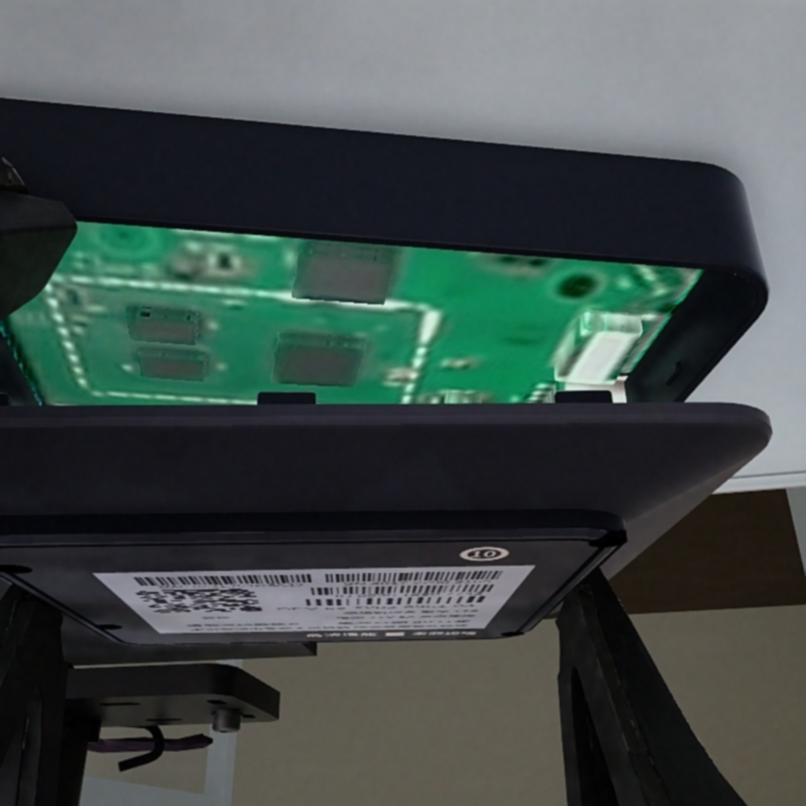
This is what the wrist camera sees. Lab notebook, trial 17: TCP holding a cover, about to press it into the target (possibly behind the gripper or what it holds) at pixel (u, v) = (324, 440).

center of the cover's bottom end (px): (313, 525)
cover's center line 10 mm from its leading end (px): (311, 588)
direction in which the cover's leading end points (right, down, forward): [-0.02, -0.91, 0.40]
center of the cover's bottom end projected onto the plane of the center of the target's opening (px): (317, 436)
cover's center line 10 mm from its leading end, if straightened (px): (310, 587)
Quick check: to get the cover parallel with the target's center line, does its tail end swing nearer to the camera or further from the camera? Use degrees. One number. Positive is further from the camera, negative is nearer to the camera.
-3.8
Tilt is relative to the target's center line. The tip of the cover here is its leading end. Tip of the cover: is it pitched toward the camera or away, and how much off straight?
Toward, 3.8°
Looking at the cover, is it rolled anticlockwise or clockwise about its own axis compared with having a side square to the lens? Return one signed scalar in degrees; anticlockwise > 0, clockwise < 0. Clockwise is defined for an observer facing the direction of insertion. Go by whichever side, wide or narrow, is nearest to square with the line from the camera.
+3.2
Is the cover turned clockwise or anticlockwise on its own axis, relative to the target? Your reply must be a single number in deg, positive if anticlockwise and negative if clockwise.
+4.9
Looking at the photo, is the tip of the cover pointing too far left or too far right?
It's pointing too far left.
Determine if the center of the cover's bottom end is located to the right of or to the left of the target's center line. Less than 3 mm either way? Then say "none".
none
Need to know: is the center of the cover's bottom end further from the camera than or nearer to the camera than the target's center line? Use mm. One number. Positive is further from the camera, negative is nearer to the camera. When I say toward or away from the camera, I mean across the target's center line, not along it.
-1
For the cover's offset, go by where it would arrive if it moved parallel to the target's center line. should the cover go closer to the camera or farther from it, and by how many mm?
farther from the camera, 1 mm
